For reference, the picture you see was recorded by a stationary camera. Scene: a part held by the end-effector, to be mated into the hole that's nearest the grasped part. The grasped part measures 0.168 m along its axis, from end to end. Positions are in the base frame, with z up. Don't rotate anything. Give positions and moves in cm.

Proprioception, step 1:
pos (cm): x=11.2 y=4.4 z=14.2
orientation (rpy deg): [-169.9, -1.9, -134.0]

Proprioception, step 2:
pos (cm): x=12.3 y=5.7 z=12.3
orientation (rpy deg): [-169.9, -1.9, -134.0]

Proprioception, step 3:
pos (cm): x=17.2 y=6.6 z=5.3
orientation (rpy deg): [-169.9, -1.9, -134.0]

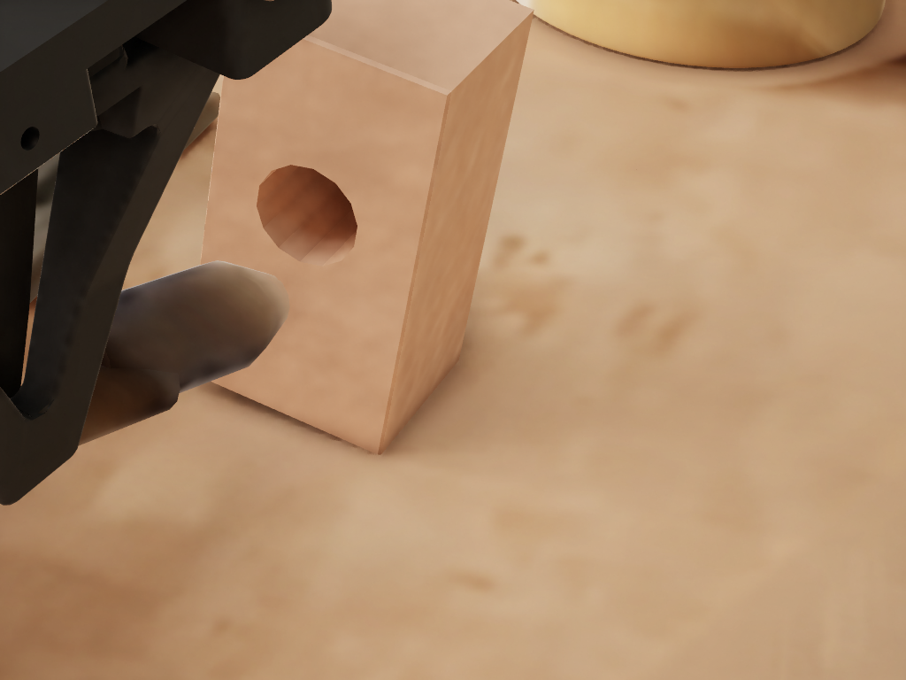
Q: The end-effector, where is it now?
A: x=17.2 y=6.6 z=5.3
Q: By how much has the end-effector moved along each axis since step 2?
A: x=4.9 y=0.9 z=-7.0
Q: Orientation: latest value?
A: [-169.9, -1.9, -134.0]
